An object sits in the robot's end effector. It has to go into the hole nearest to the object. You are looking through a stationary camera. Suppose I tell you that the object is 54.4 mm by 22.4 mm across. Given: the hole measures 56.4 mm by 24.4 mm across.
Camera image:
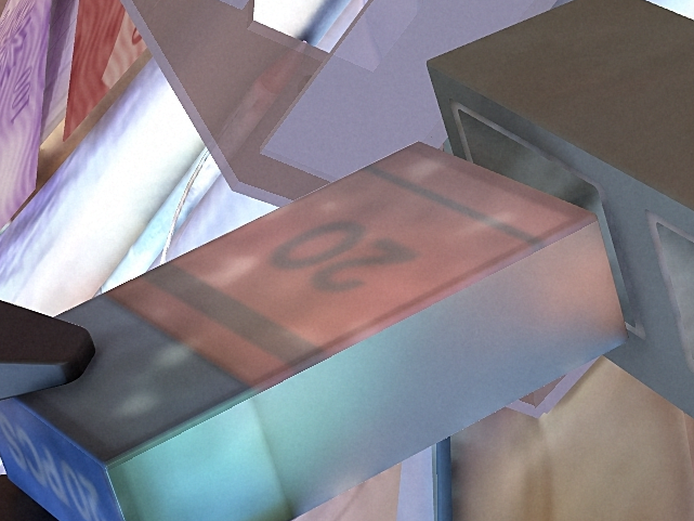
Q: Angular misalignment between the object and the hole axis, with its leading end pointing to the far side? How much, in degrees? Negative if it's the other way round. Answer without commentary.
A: 8
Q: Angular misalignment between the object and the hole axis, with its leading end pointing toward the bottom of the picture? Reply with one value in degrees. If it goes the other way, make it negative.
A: -3
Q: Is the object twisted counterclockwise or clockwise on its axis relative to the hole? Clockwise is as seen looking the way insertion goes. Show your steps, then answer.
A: Across its leading end, its midline runs from [502, 173] to [536, 297]
Matched to the hole, that would run from [500, 173] to [537, 298]
So it's rolled about 2° clockwise
So: Clockwise
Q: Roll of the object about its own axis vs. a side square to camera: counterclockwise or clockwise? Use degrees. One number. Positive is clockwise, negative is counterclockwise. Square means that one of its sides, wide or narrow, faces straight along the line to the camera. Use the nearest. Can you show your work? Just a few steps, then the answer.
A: Across its leading end, its midline runs from [502, 173] to [536, 297]
Square to the camera, that would run from [487, 173] to [551, 299]
So it's rolled about 26° clockwise
So: 26
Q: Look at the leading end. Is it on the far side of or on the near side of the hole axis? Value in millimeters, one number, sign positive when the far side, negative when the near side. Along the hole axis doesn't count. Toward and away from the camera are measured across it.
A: -3.8
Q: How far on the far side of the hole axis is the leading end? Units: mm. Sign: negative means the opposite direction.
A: -3.8
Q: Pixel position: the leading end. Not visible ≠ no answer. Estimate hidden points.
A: [519, 236]
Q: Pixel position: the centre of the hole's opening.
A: [542, 213]
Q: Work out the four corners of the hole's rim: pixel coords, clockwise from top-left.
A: [456, 107], [597, 187], [637, 329], [495, 235]
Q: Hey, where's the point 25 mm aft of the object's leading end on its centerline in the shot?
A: [389, 302]
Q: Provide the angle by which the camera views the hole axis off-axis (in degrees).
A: 73 degrees
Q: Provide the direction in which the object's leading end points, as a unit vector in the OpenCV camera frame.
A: [0.83, -0.42, 0.36]
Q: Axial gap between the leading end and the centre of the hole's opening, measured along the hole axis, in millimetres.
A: 6.3 mm
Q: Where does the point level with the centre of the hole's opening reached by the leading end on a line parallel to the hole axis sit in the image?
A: [553, 221]
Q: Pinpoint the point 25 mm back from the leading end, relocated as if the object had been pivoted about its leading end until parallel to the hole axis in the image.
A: [379, 296]
